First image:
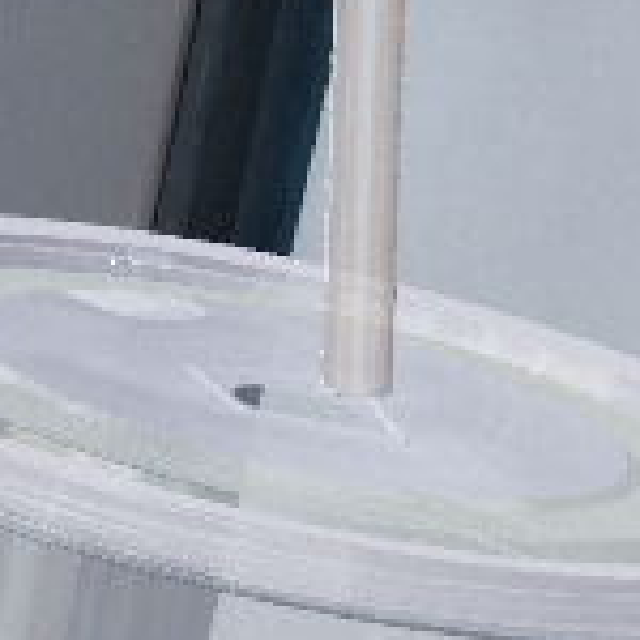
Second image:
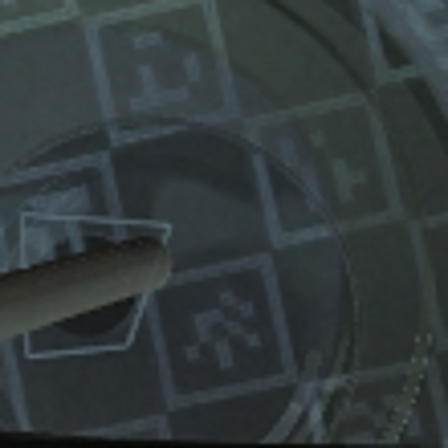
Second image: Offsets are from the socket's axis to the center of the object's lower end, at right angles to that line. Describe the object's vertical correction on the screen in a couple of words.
Move it down
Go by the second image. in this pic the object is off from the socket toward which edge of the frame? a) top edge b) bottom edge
a
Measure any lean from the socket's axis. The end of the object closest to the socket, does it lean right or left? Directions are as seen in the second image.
It leans right.
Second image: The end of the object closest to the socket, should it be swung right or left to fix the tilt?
It should be swung left.
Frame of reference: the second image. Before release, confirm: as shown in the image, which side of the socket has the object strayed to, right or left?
Right
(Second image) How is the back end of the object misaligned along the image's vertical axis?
Tilted down
